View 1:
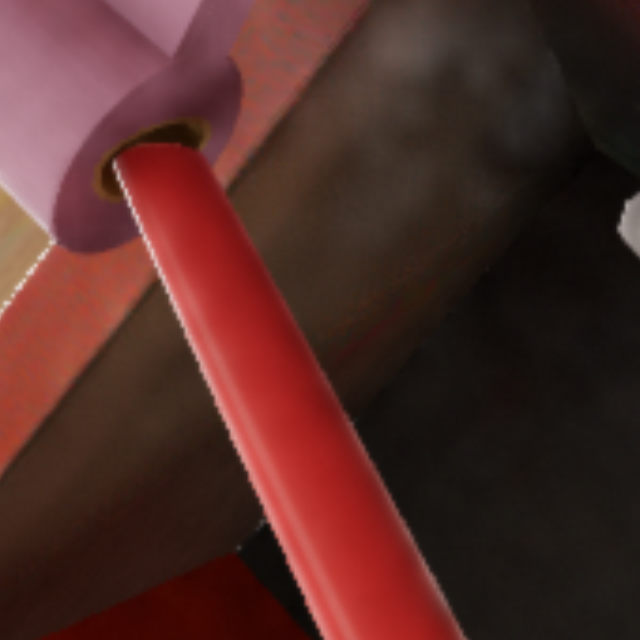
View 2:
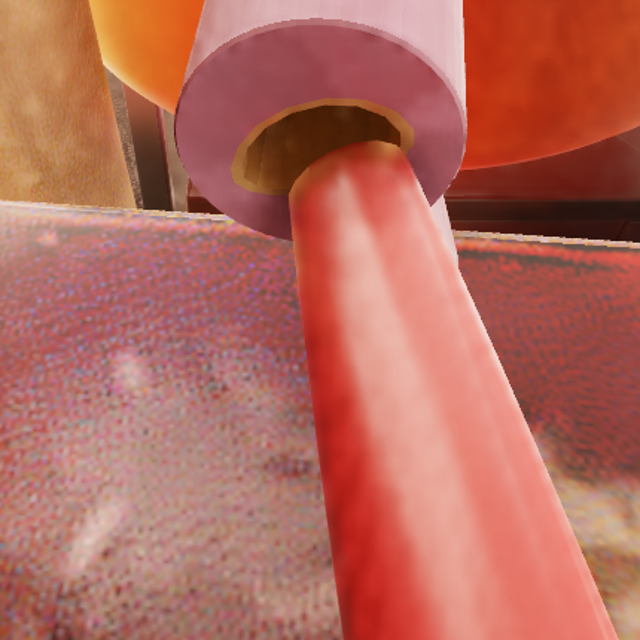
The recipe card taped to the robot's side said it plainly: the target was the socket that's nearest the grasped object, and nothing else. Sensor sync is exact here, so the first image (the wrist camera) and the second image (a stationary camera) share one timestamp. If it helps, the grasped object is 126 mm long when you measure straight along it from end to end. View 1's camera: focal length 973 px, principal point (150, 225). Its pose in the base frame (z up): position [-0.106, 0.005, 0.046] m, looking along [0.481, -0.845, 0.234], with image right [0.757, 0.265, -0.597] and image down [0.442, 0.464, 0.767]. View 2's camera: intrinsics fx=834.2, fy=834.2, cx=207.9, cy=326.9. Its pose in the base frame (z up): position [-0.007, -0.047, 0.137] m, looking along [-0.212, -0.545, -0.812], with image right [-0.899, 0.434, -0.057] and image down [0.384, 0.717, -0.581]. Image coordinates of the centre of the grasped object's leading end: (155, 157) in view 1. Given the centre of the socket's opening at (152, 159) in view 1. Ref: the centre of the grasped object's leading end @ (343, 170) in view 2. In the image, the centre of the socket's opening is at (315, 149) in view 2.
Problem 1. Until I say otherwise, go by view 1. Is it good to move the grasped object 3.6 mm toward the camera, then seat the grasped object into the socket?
Not yet. That move goes the wrong way. Tilt the grasped object's tail end 17° up in the image and 6° away from the camera, pivoting on its leading end. Shift the grasped object 3.6 mm away from the camera. Then push it straight in.
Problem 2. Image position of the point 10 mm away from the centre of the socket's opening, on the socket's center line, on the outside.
(202, 206)
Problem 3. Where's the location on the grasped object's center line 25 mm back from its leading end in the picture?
(237, 318)
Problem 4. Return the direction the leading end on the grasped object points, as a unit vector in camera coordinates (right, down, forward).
[-0.38, -0.79, 0.48]
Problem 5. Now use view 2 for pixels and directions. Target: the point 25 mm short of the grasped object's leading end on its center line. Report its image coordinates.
(377, 300)
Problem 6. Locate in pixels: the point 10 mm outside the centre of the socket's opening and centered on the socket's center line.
(308, 211)
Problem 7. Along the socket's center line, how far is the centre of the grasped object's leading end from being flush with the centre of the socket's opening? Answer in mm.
1.9 mm
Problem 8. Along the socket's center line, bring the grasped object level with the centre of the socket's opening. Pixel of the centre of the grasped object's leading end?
(344, 158)
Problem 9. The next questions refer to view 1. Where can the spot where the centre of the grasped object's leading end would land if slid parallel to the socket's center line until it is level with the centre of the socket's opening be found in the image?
(145, 148)
